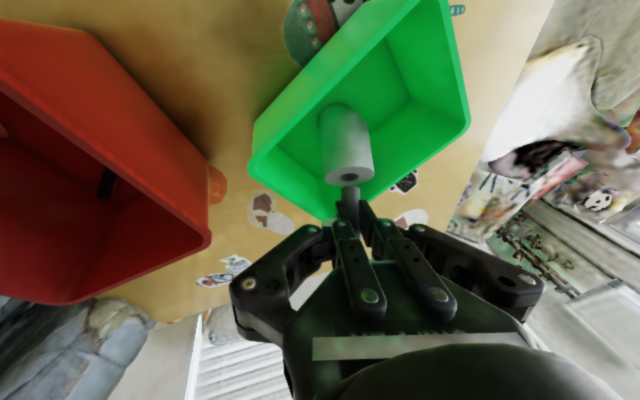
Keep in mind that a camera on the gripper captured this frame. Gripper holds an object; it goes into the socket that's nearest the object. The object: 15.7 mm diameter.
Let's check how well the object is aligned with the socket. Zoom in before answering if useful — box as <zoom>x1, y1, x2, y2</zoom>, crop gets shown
<zoom>280, 150, 380, 250</zoom>
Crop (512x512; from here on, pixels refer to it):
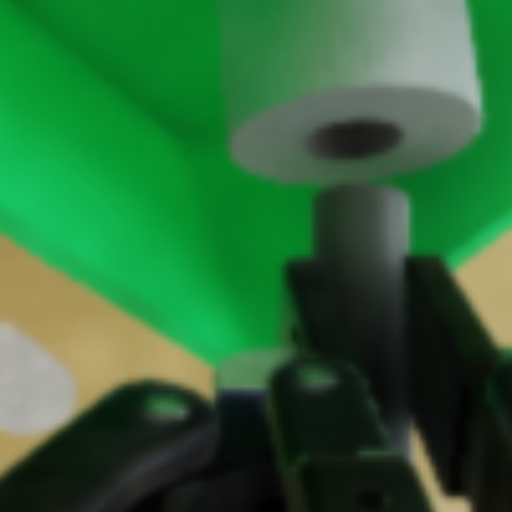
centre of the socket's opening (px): x=352, y=140
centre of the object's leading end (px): x=358, y=191
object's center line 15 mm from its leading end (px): x=359, y=280
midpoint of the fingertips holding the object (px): x=357, y=310
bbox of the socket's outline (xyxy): [302, 119, 404, 159]
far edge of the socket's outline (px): x=354, y=159
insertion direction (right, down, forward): [-0.05, -0.96, 0.29]
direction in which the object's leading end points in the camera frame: [0.01, -0.98, 0.18]
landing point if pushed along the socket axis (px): x=353, y=145
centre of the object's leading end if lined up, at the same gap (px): x=357, y=187

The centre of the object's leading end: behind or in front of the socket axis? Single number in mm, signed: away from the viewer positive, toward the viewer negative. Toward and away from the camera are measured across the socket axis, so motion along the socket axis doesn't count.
2.2

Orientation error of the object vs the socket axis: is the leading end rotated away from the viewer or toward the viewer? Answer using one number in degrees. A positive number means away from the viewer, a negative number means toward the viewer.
-5

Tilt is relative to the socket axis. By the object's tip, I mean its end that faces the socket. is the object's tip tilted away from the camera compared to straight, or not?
no
